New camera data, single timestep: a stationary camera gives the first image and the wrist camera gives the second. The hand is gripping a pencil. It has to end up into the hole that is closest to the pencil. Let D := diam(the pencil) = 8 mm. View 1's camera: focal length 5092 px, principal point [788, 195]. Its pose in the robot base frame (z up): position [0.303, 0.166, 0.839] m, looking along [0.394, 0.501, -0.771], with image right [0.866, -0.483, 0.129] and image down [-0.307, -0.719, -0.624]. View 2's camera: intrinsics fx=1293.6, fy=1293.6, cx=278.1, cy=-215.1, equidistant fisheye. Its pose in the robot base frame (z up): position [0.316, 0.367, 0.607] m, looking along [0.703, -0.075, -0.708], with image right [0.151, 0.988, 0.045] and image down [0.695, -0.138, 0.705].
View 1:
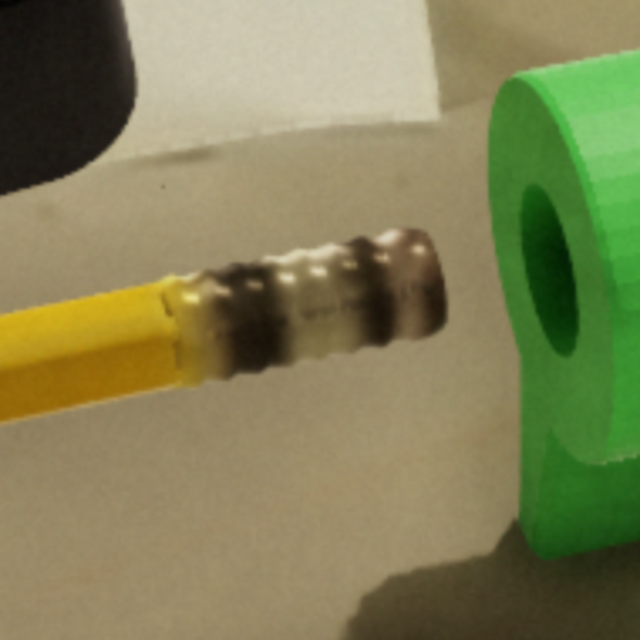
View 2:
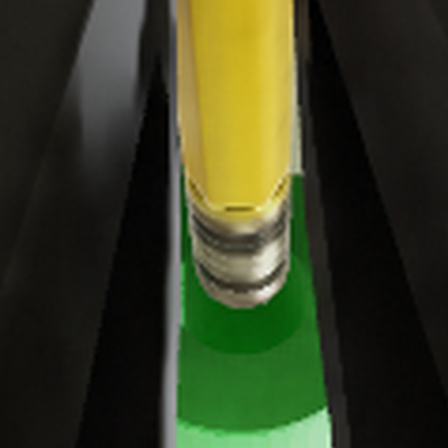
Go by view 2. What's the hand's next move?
It's lined up and straight, so slide it straight in.
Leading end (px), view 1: [431, 279]
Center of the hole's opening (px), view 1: [549, 270]
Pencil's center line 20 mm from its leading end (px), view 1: [150, 339]
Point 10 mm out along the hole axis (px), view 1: [412, 298]
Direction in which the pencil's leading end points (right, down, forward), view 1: [0.93, -0.20, 0.31]
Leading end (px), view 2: [242, 270]
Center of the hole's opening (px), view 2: [241, 292]
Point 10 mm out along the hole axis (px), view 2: [240, 248]
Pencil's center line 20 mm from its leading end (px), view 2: [236, 159]
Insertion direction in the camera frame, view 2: [-0.01, 0.71, 0.71]
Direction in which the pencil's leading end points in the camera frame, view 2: [0.00, 0.71, 0.70]
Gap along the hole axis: 8.7 mm
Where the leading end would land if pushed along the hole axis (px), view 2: [243, 307]
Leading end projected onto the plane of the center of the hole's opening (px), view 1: [550, 255]
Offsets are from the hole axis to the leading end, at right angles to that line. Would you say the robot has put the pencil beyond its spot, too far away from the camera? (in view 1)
No
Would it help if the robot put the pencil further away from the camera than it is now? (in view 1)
Yes
